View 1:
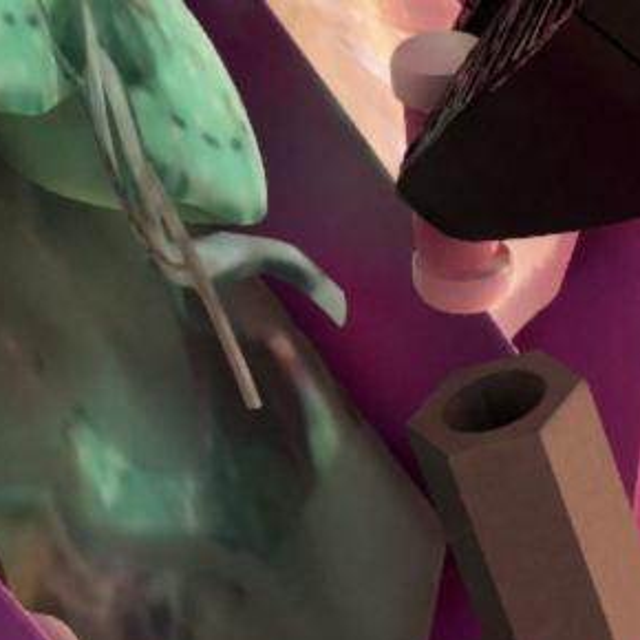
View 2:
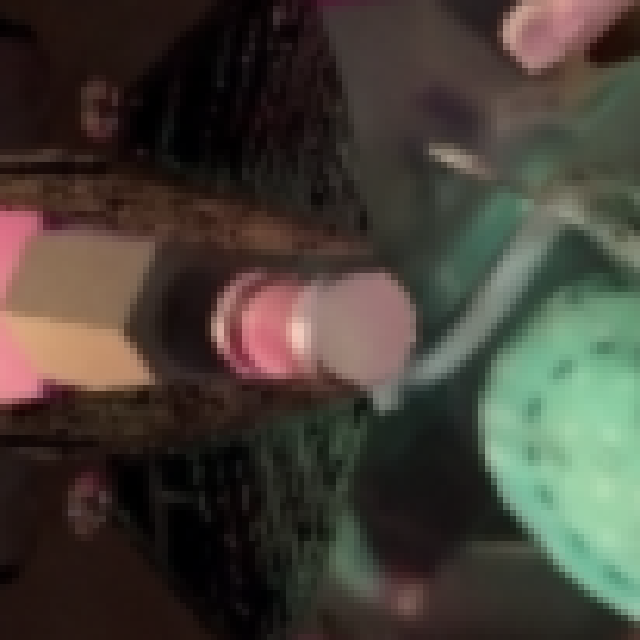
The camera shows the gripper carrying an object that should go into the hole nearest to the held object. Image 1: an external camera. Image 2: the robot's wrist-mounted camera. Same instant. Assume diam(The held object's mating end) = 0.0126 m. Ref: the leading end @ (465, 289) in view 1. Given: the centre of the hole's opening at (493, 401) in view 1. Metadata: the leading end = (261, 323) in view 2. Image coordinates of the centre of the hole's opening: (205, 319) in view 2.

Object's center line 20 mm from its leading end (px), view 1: (459, 150)
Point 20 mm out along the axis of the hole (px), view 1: (445, 270)
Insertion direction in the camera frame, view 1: [0.34, 0.82, 0.47]
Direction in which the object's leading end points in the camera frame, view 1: [0.08, 0.83, 0.55]
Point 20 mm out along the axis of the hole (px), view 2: (286, 330)
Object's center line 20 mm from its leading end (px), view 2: (309, 333)
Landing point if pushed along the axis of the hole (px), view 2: (193, 314)
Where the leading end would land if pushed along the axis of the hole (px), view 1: (506, 401)

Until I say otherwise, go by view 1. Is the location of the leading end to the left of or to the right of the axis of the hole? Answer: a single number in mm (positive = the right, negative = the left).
1.4

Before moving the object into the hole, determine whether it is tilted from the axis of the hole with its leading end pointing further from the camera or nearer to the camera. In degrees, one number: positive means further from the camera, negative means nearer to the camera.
6

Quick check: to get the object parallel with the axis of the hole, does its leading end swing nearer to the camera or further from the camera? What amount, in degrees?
Nearer, 6°

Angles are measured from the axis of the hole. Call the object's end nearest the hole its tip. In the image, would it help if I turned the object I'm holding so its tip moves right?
Yes

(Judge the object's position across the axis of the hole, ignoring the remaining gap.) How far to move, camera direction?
1.1 mm away from the camera.

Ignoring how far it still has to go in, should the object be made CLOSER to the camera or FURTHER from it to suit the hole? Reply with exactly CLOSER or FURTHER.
FURTHER
